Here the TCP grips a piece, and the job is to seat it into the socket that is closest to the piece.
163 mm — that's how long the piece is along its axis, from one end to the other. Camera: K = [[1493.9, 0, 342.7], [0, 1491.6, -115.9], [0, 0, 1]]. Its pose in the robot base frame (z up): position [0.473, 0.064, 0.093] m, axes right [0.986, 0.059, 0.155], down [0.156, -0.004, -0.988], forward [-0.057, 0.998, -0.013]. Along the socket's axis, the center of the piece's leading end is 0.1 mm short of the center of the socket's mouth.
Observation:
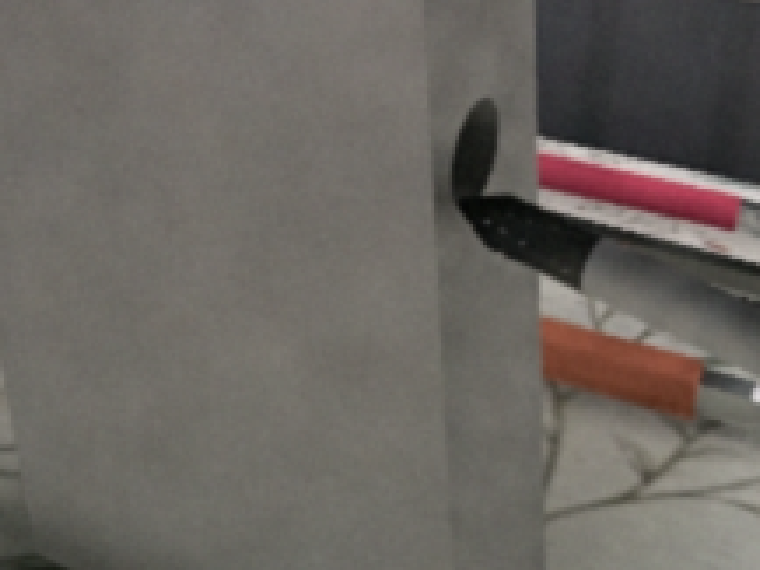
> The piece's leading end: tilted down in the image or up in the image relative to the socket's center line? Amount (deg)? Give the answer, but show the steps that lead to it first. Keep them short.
Leading end at (460, 202)
20 mm back along its center line: (650, 291)
If it were straight, that would be at (665, 258)
The difference has a component of 34.9 px down in the image
At about 11.66 px/mm, that's 34.9 / 11.66 = 3.0 mm
Its rear end leans asin(3.0 / 20) = 9° that way, so its leading end points up in the image
=> 9° up

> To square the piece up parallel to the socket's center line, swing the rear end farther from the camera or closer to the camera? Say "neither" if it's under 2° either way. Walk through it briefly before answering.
If it were straight, the piece would be seen about 68° from end-on
It's seen about 64° from end-on
Its rear end leans 68 - 64 = 4° closer to the camera, so its leading end points farther from the camera
=> Farther

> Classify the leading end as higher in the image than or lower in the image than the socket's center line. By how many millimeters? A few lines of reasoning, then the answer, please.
Leading end at (460, 202), socket at (475, 153)
Gap along the axis ≈ 0.1 mm
Pushed straight in, it lands at (458, 202)
Its miss has a component of 51.3 px down in the image
Scale that way ≈ 10.66 px/mm
Offset = 51.3 / 10.66 = 4.8 mm
=> 4.8 mm lower

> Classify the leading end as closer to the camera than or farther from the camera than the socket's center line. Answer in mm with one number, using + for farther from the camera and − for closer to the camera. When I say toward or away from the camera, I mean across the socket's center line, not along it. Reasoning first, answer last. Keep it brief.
Leading end at (460, 202), socket at (475, 153)
Gap along the axis ≈ 0.1 mm
Pushed straight in, it lands at (458, 202)
Its miss has a component of 4.9 px closer to the camera
Scale that way ≈ 3.98 px/mm
Offset = 4.9 / 3.98 = 1.2 mm
=> -1.2

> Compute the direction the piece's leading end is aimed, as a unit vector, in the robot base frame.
[-0.84, 0.52, 0.13]

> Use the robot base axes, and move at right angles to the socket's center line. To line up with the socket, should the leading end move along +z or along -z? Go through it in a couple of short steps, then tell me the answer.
Move down in the image ≈ -4.8 mm, along [-0.09, -0.19, -0.98]
Move farther from the camera ≈ 1.2 mm, along [0.42, 0.88, -0.21]
z: -4.8 × -0.98 + 1.2 × -0.21 = 4.5 mm
=> +z

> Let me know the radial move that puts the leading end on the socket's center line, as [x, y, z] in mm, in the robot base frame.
[1.0, 2.0, 4.5]

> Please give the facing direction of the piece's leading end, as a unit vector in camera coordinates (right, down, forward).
[-0.78, -0.26, 0.57]
